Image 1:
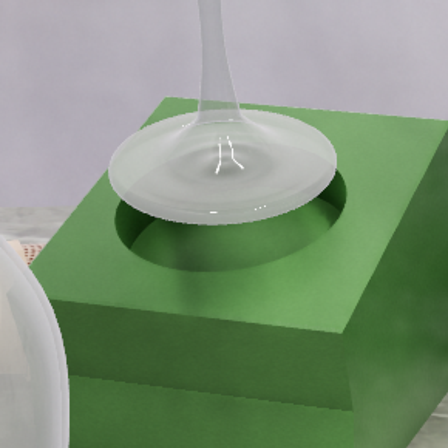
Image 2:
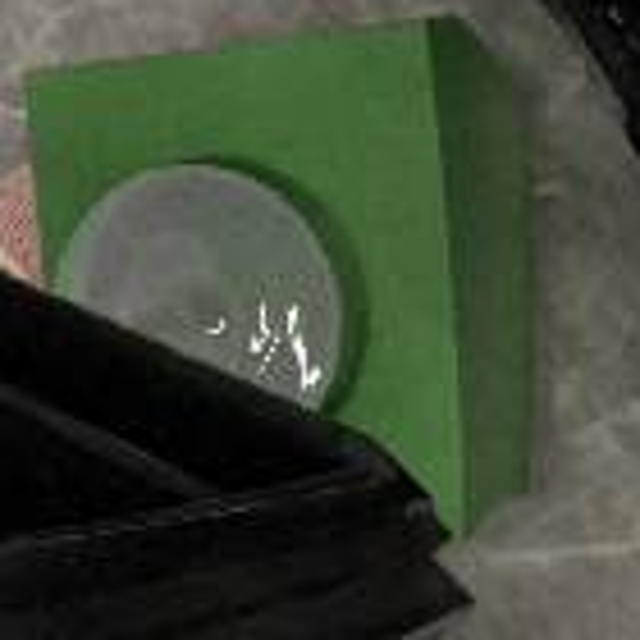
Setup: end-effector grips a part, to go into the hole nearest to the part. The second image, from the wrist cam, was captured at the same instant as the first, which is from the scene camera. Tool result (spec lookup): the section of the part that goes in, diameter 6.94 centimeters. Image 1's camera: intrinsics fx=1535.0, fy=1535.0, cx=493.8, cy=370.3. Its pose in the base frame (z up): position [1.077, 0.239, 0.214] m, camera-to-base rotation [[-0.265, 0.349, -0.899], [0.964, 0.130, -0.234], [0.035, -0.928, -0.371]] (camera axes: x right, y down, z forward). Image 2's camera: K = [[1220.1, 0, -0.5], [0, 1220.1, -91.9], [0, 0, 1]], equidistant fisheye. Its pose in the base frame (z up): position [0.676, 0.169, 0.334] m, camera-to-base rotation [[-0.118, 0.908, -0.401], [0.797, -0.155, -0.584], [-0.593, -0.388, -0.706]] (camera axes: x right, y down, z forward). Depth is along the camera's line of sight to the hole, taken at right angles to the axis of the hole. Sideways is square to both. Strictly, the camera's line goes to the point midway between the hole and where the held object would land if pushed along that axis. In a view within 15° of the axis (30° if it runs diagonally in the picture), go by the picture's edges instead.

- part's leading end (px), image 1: (224, 171)
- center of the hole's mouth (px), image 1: (231, 203)
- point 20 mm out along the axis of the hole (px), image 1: (220, 148)
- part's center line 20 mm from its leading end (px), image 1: (219, 112)
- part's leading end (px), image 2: (194, 319)
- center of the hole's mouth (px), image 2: (220, 311)
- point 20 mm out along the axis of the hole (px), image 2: (178, 330)
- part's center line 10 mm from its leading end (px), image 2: (174, 325)
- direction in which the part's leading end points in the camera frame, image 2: [0.56, 0.17, 0.81]
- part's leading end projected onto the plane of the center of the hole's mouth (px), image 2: (218, 309)
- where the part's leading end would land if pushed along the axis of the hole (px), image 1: (230, 202)
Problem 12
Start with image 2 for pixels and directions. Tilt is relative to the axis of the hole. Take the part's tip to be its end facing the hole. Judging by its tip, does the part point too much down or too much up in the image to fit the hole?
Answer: down
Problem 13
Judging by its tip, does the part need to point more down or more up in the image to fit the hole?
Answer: up
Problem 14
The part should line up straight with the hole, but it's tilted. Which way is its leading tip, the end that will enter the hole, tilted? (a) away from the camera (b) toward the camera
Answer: a
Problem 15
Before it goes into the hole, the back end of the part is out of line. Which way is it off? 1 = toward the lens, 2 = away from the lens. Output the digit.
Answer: 1
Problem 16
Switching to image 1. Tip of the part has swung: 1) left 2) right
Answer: 1
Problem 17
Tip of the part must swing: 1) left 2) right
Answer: 2
